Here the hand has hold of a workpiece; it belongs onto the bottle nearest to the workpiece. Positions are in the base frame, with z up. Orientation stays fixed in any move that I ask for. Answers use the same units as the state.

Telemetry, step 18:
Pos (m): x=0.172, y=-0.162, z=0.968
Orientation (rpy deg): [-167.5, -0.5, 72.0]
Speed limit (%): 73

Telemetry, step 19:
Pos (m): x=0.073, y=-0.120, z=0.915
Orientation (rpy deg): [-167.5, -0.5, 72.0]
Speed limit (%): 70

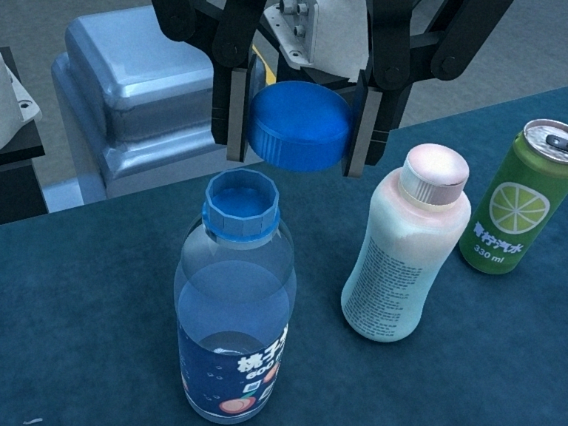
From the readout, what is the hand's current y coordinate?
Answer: -0.120
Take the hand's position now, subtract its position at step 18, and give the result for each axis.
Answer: x=-0.099, y=0.042, z=-0.053
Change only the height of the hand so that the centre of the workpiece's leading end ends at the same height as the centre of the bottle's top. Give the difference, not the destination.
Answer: x=0.000, y=0.000, z=-0.042
